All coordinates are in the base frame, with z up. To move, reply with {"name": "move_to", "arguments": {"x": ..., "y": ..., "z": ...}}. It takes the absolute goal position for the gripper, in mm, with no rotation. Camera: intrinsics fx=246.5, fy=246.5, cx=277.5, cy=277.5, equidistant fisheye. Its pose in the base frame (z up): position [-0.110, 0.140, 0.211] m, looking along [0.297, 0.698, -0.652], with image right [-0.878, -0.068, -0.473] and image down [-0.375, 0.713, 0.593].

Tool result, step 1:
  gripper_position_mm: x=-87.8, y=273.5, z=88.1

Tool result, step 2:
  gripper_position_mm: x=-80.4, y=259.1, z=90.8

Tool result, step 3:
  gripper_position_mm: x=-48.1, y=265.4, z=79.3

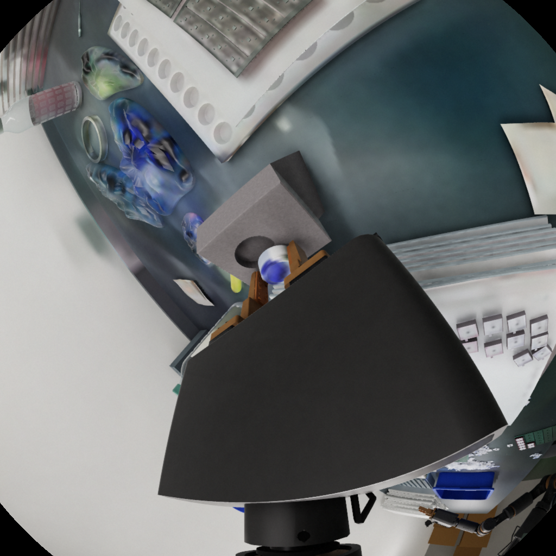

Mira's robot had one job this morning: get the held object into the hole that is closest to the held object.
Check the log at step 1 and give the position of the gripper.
x=-87.8, y=273.5, z=88.1
